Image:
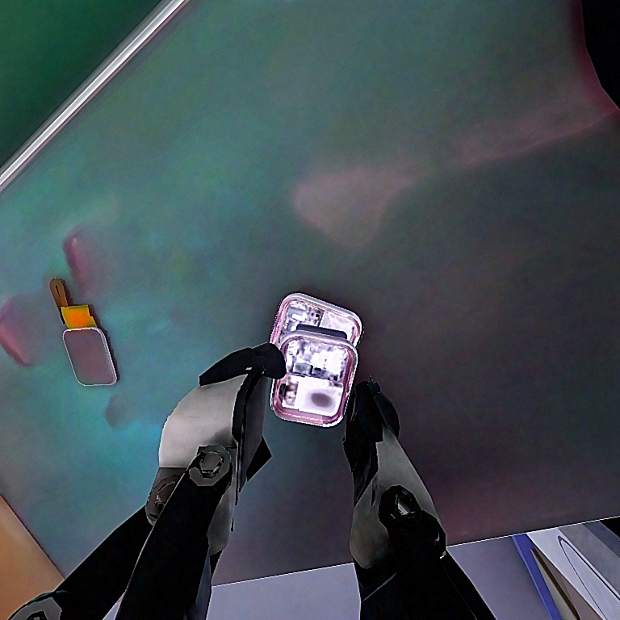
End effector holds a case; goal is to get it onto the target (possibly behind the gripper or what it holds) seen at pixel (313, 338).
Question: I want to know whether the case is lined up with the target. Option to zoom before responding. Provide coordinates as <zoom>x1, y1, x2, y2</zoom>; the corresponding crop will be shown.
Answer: <zoom>230, 250, 430, 450</zoom>
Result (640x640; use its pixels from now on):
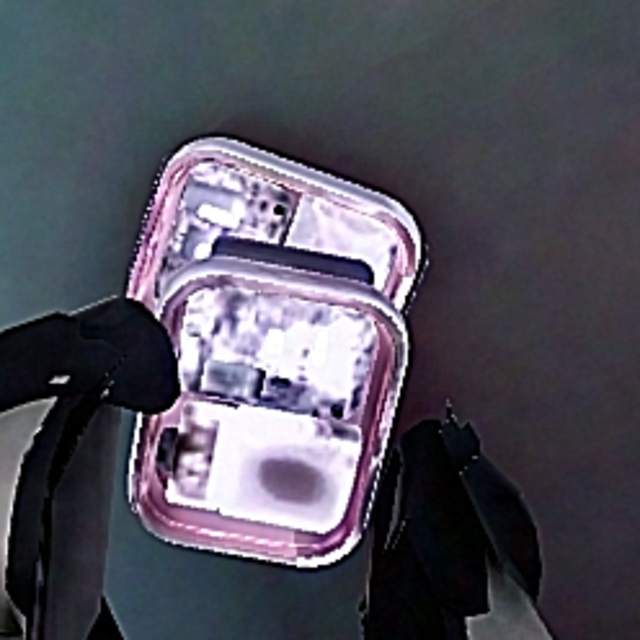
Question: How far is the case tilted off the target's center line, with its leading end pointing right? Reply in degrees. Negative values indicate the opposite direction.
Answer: -8
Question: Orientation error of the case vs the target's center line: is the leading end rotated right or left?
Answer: Left
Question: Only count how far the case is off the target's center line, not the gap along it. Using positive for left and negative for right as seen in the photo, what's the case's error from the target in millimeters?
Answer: -6.0 mm
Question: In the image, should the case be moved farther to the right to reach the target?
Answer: No
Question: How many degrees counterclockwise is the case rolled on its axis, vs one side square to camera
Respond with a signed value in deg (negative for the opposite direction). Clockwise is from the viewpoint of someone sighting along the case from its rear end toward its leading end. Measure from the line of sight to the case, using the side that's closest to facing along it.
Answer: -10
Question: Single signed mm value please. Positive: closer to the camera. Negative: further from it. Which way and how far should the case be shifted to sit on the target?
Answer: 15.8
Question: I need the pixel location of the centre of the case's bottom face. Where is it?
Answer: (264, 387)
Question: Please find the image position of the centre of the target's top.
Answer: (265, 281)
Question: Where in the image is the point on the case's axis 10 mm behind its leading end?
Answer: (264, 418)
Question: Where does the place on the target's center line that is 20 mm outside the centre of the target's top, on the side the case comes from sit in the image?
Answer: (244, 328)
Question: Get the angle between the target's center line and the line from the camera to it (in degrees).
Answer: 20
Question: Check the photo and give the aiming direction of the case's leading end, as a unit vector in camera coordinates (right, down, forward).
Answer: [0.02, -0.21, 0.98]
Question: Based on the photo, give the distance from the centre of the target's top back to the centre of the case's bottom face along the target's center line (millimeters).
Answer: 4.0
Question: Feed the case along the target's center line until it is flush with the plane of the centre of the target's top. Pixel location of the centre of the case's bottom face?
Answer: (268, 376)
